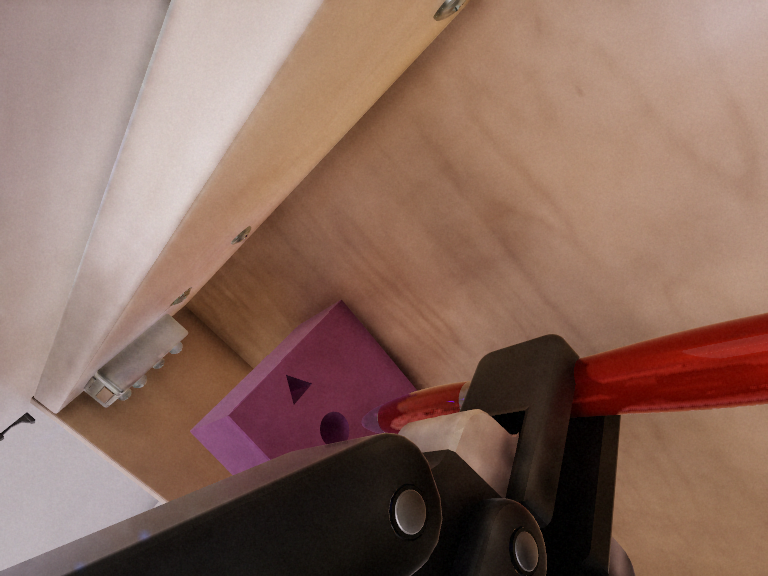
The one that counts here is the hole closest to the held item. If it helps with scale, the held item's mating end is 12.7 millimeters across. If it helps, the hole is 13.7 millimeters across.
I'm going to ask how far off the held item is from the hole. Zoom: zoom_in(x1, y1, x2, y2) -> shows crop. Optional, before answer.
zoom_in(260, 320, 470, 530)
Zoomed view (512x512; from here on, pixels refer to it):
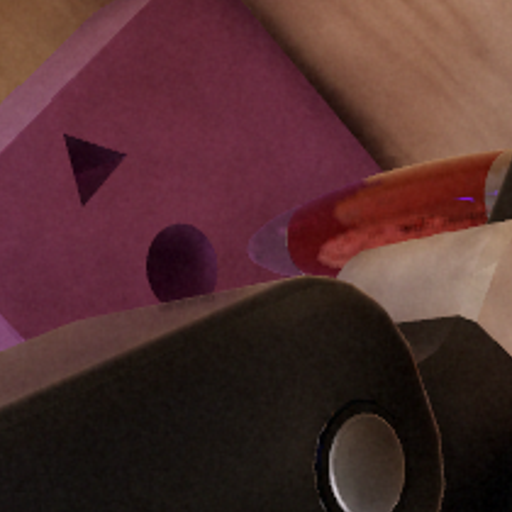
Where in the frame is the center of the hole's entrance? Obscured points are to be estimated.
x=183, y=267
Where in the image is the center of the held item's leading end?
x=257, y=249
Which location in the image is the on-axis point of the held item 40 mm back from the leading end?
x=442, y=220
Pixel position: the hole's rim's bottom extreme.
x=190, y=311
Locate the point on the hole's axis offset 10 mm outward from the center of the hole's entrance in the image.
x=219, y=258
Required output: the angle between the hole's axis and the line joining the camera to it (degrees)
34°
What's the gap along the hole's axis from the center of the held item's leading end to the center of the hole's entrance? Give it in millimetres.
22 mm
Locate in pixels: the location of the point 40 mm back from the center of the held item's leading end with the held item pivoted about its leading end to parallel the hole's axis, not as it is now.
x=464, y=201
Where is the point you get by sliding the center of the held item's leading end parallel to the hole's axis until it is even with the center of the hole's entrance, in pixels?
x=172, y=268
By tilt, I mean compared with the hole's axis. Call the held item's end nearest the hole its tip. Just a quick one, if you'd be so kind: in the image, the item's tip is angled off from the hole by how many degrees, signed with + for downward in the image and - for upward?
-2°
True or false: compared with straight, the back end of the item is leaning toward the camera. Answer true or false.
true
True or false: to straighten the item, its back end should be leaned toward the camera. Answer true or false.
false
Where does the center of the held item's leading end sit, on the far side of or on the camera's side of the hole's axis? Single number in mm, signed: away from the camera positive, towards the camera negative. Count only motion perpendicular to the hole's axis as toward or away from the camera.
-2
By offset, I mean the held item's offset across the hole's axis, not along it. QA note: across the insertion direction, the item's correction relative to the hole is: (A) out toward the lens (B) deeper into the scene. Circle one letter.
B
